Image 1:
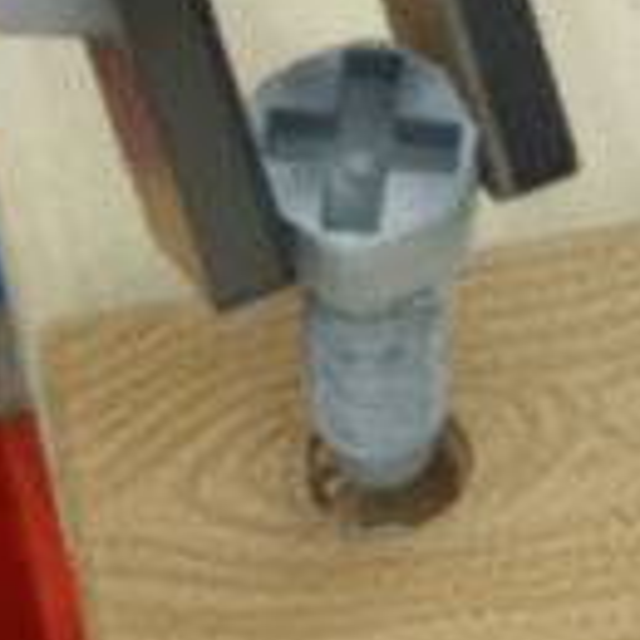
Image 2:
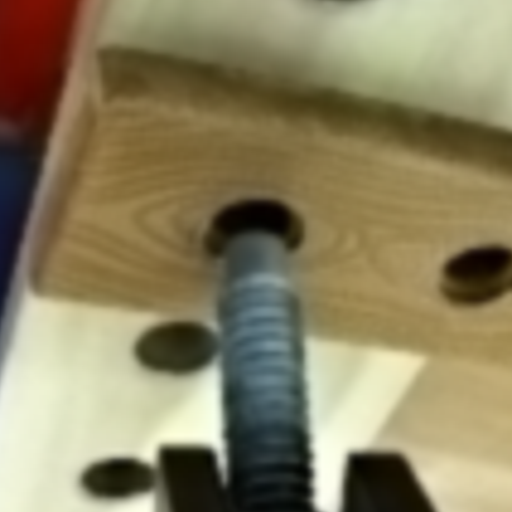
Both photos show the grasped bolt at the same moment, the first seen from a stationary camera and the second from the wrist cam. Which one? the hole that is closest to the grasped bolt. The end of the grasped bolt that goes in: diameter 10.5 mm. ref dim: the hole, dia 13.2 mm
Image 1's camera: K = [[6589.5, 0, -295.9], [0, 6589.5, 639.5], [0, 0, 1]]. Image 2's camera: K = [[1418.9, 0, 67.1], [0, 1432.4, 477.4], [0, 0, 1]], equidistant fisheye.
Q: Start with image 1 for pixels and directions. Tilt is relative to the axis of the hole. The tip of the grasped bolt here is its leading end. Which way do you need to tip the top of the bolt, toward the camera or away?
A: away
